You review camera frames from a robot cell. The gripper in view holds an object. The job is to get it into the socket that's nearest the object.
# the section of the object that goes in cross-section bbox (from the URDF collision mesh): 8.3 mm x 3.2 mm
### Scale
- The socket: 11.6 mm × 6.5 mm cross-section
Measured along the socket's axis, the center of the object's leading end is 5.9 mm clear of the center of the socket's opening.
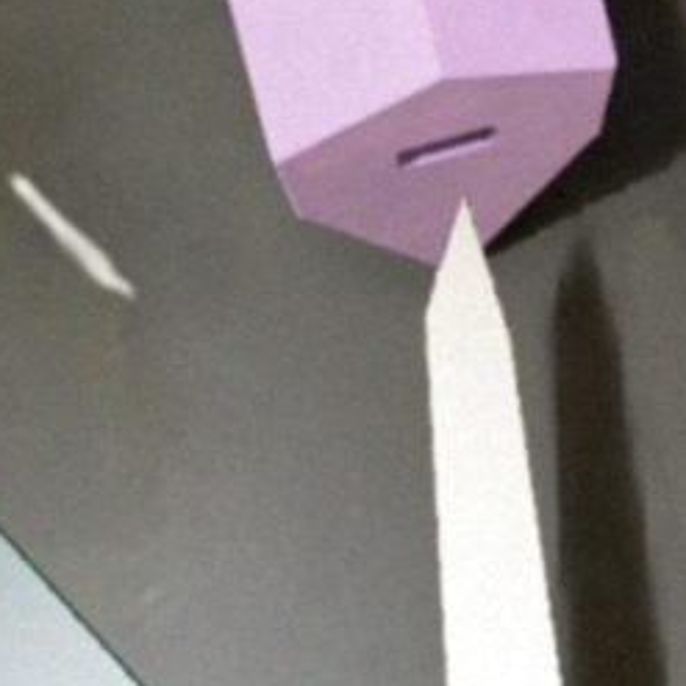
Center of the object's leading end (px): (464, 193)
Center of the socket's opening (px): (447, 148)
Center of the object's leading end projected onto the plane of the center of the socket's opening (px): (450, 139)

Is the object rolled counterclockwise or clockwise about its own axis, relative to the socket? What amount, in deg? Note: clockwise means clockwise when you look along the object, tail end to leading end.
Counterclockwise, 3°

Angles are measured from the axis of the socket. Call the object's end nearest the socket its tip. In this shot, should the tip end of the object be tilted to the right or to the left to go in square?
It should be tilted to the left.

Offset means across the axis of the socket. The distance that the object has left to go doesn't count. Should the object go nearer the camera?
No
